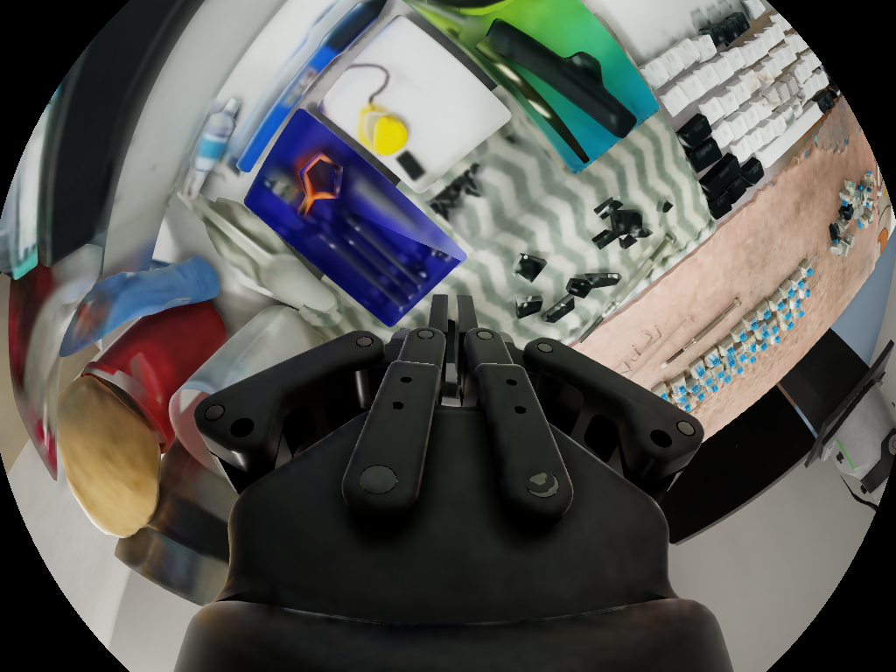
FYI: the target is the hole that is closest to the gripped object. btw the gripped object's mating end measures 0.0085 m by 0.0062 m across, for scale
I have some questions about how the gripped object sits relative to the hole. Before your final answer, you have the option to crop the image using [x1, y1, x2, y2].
[380, 300, 500, 420]
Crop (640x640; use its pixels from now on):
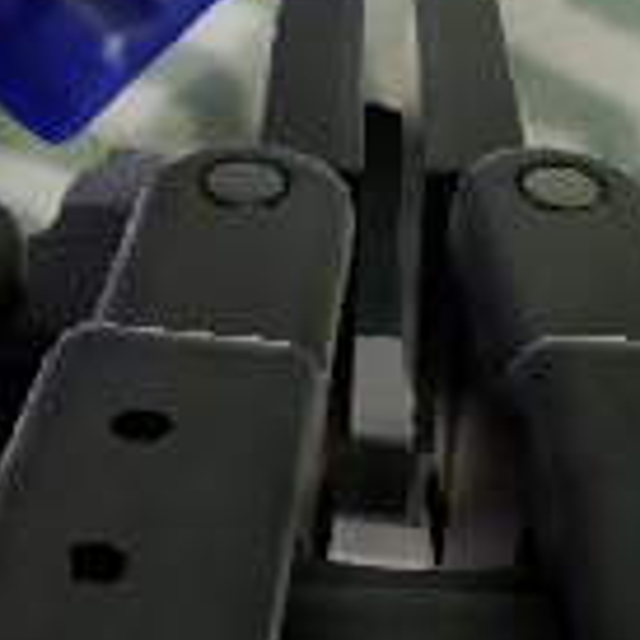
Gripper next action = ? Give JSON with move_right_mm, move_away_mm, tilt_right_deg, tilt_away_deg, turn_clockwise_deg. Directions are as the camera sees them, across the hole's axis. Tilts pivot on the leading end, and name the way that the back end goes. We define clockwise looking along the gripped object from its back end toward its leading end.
{"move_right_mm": -0.3, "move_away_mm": 0.1, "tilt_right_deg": 0, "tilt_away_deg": -1, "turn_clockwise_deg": -26}
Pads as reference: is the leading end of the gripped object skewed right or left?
left
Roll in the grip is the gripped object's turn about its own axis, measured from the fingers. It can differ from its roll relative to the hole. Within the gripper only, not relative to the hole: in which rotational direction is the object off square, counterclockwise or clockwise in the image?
Clockwise
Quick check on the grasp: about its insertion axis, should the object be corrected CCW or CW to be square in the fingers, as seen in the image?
CCW
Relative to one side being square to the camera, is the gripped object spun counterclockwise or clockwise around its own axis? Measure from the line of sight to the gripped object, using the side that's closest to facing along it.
clockwise
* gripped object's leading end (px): (378, 326)
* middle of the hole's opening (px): (355, 475)
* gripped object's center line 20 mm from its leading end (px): (402, 139)
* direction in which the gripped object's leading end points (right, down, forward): [-0.09, 0.82, 0.56]
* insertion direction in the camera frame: [-0.10, 0.82, 0.57]
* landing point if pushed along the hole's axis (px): (358, 476)
